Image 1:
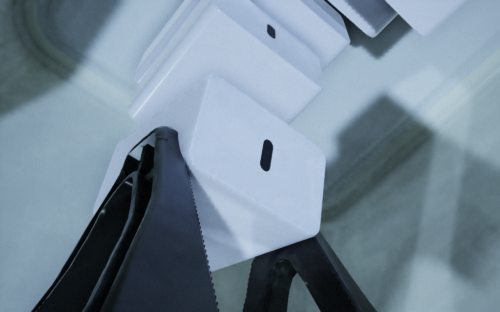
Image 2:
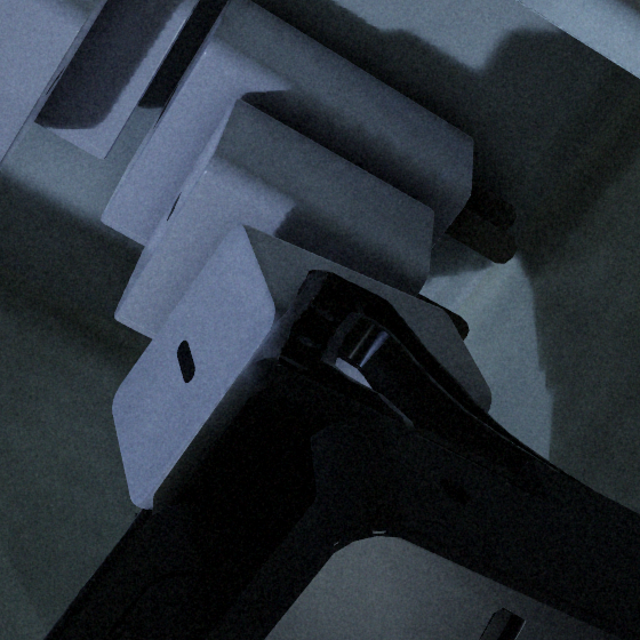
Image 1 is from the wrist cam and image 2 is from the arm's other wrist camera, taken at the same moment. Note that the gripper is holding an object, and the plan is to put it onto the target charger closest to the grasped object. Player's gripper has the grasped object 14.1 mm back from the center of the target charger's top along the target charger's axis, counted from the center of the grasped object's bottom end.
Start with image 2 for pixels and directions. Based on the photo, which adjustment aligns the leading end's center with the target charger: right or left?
left
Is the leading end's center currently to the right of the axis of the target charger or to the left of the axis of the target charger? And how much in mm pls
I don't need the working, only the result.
right, 4.2 mm
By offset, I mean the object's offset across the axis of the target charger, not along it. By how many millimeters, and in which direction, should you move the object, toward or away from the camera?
1.6 mm away from the camera
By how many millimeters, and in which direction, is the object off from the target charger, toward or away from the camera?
1.6 mm toward the camera
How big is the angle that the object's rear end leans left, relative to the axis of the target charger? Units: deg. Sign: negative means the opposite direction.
-22
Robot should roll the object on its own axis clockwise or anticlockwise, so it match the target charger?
anticlockwise
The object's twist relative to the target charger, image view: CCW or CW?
CW
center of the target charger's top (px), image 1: [223, 104]
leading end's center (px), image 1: [219, 143]
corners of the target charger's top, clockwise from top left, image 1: [213, 4], [324, 90], [231, 185], [126, 117]
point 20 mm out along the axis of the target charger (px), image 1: [217, 141]
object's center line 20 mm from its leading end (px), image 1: [204, 208]
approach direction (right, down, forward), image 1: [0.03, -0.55, 0.84]
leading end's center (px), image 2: [280, 349]
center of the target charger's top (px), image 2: [266, 303]
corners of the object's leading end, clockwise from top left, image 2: [236, 216], [441, 305], [317, 462], [109, 396]
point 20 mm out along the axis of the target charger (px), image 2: [247, 372]
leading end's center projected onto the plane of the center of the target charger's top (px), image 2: [292, 302]
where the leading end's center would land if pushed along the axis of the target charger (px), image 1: [223, 117]
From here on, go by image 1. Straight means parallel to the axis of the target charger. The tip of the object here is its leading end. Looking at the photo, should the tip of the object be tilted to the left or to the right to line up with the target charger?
To the left.
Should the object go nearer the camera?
Yes
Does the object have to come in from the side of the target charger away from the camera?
Yes
